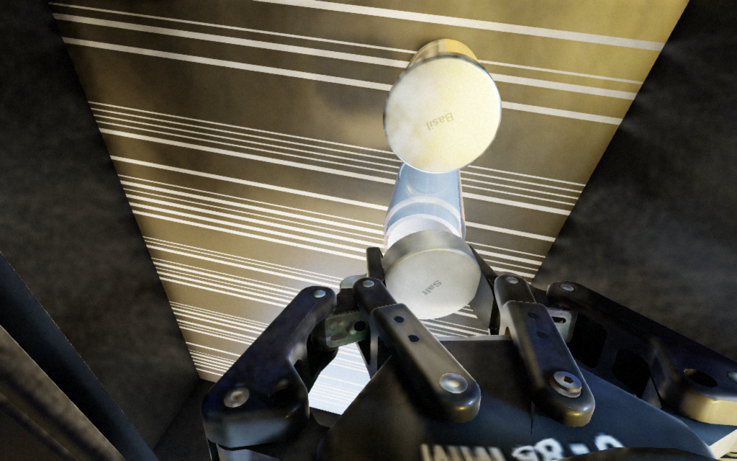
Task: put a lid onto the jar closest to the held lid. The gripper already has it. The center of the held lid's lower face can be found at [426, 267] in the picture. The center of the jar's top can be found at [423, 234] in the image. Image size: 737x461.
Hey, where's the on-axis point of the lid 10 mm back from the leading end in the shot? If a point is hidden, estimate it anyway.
[430, 282]
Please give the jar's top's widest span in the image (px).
81
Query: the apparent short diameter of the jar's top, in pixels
65
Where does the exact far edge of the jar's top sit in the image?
[421, 265]
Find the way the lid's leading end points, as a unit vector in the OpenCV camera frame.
[-0.04, -0.57, 0.82]
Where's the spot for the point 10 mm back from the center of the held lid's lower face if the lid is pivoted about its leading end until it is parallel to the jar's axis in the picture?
[425, 282]
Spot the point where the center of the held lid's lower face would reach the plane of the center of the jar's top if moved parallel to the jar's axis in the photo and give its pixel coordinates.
[427, 239]
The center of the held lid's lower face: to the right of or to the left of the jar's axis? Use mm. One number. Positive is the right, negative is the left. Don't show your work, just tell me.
3
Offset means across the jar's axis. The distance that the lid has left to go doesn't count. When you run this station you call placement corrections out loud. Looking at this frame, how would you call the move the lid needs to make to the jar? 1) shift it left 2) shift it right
1
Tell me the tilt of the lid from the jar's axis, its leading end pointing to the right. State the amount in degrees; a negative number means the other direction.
-13
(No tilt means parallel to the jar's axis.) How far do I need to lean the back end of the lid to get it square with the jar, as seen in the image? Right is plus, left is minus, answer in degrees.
-13°
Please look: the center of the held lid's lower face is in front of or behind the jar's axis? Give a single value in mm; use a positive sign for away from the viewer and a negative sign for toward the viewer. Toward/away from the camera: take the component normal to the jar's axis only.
3
